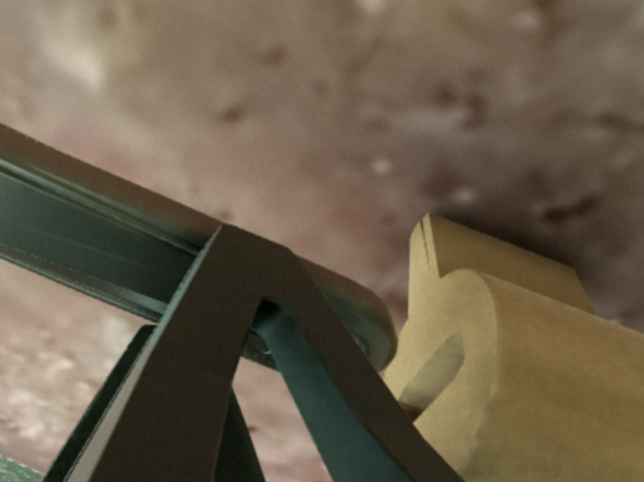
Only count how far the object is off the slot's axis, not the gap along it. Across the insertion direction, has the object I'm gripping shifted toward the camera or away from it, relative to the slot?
It has shifted toward the camera.

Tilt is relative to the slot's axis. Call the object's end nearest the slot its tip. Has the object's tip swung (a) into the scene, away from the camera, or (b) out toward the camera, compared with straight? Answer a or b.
a

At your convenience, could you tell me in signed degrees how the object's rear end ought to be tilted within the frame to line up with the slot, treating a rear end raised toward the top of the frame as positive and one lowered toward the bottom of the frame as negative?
-2.7°

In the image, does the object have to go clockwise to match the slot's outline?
Yes.

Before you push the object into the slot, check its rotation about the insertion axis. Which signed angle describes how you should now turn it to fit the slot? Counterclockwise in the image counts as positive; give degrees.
-2.1°

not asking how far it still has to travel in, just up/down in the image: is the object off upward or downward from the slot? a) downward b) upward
b
